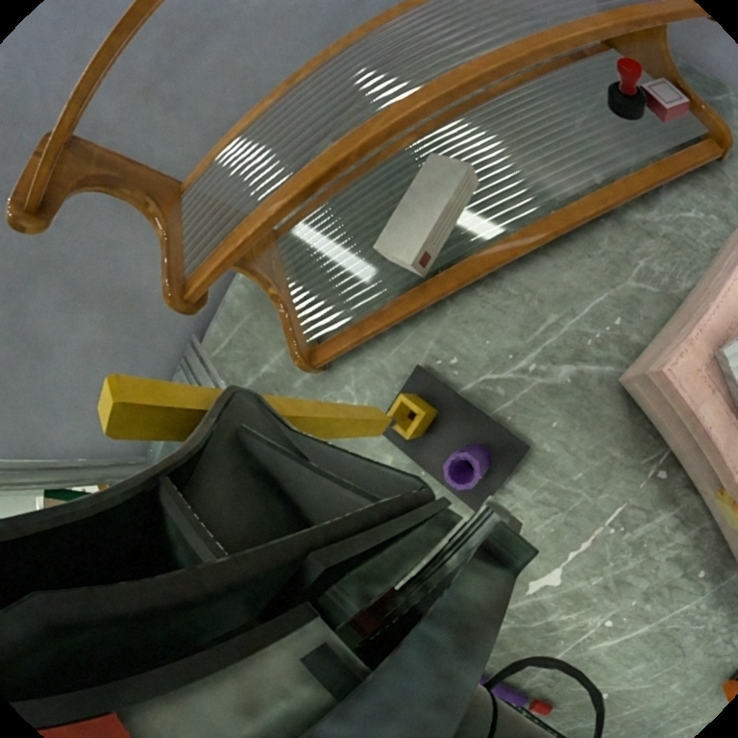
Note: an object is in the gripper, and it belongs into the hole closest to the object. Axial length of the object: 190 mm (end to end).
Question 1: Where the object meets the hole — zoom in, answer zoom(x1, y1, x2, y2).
zoom(350, 380, 450, 480)
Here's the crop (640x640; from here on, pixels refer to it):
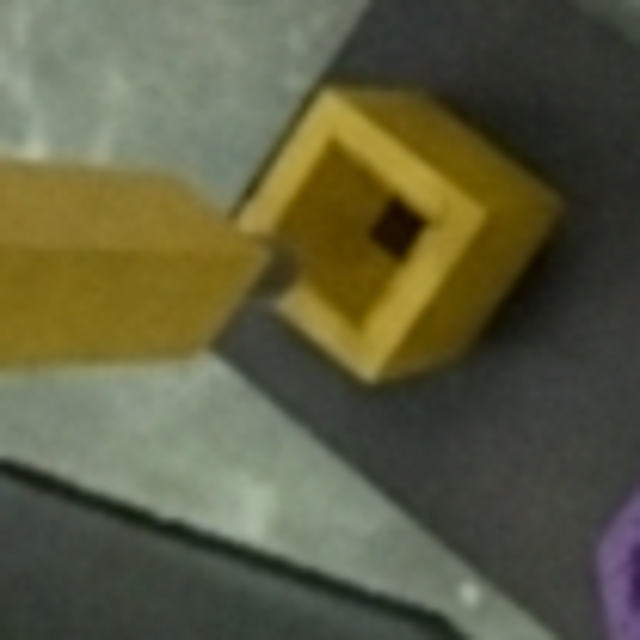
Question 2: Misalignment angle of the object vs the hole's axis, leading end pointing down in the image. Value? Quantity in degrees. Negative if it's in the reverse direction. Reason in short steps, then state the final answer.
Leading end at (278, 268)
50 mm back along its center line: (44, 264)
If it were straight, that would be at (42, 298)
The difference has a component of 33.5 px up in the image
At about 10.82 px/mm, that's 33.5 / 10.82 = 3.1 mm
Its tail end leans asin(3.1 / 50) = 4° that way, so its leading end points down in the image
Answer: 4
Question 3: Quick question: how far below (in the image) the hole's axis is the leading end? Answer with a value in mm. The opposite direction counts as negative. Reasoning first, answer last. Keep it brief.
Leading end at (278, 268), hole at (347, 235)
Gap along the axis ≈ 21.7 mm
Pushed straight in, it lands at (355, 257)
Its miss has a component of 23.2 px down in the image
Scale that way ≈ 8.19 px/mm
Offset = 23.2 / 8.19 = 2.8 mm
Answer: 2.8
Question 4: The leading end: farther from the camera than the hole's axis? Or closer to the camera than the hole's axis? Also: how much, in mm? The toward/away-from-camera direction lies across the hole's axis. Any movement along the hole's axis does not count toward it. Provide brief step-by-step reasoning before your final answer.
Leading end at (278, 268), hole at (347, 235)
Gap along the axis ≈ 21.7 mm
Pushed straight in, it lands at (355, 257)
Its miss has a component of 5.1 px closer to the camera
Scale that way ≈ 7.6 px/mm
Offset = 5.1 / 7.6 = 0.7 mm
Answer: closer, 0.7 mm
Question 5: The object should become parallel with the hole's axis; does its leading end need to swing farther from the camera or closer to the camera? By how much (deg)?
closer, 1°
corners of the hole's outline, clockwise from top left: (332, 139), (438, 220), (361, 332), (259, 249)
